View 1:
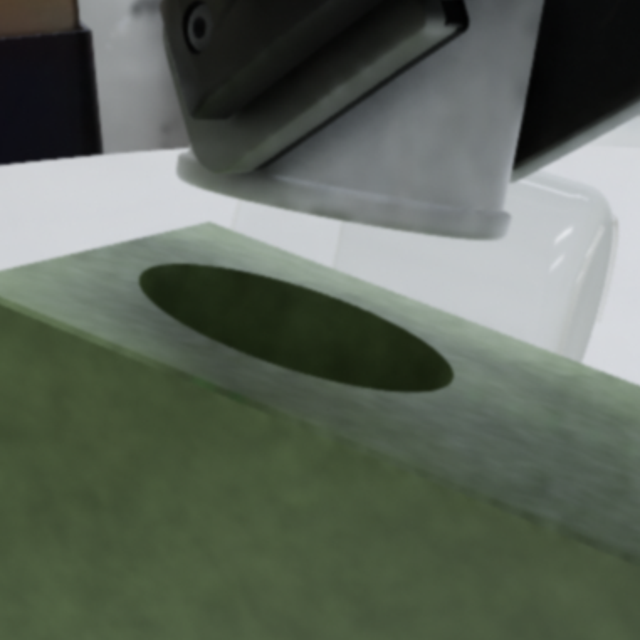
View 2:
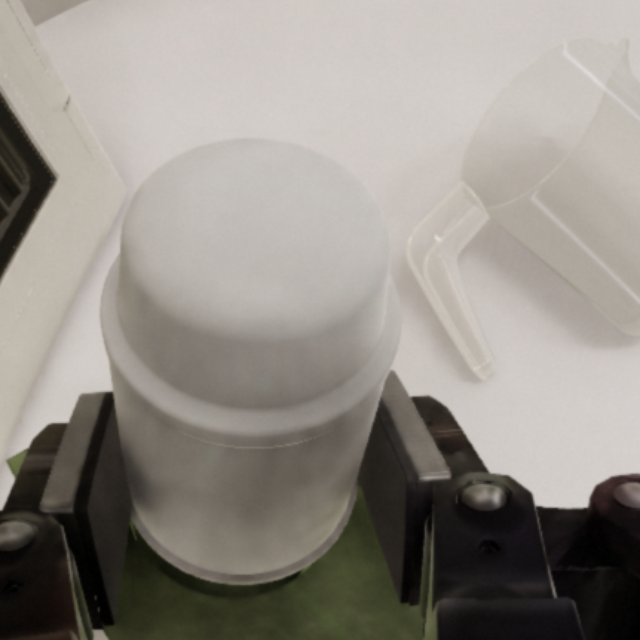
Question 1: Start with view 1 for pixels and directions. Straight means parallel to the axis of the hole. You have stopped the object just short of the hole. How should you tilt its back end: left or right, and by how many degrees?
Right, 6°
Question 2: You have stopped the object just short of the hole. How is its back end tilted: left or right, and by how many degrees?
Left, 6°
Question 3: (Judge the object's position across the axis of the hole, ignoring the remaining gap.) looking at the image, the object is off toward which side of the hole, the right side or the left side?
the right side
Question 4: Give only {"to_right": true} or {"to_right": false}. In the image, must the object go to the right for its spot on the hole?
{"to_right": false}
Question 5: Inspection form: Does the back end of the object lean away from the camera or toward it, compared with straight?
The back end leans 5° away from the camera.
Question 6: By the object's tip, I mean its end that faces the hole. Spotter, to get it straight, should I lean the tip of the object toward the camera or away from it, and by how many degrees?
Away from the camera, 5°
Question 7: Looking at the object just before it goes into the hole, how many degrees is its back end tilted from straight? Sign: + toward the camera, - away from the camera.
-5°
